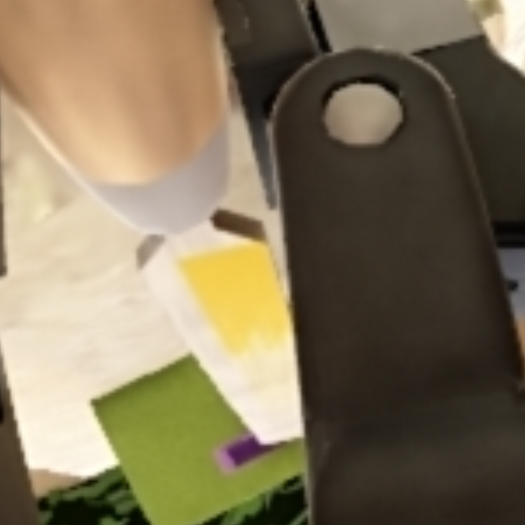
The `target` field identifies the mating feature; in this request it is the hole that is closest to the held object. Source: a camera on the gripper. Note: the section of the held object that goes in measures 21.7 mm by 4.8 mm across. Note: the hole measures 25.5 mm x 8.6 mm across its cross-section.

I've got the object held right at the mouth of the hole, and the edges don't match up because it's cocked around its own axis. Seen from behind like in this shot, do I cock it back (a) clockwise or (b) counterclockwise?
b
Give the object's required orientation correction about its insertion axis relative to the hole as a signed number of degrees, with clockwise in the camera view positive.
-16.3°
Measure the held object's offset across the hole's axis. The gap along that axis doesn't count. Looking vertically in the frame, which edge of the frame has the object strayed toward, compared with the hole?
The top edge
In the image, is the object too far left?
No
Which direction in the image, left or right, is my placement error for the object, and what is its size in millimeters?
Right, 12.5 mm
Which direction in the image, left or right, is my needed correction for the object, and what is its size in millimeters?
Left, 12.5 mm
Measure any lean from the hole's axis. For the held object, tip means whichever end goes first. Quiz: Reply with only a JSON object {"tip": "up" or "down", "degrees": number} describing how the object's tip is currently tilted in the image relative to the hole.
{"tip": "down", "degrees": 10.2}
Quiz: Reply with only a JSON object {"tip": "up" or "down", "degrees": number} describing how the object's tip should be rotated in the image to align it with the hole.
{"tip": "up", "degrees": 10.2}
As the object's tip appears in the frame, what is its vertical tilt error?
Tip tilted down
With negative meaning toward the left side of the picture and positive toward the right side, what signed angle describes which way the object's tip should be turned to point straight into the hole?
-3.0°
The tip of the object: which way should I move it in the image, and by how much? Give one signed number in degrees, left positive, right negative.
3.0°
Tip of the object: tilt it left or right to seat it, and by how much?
Left by 3.0°
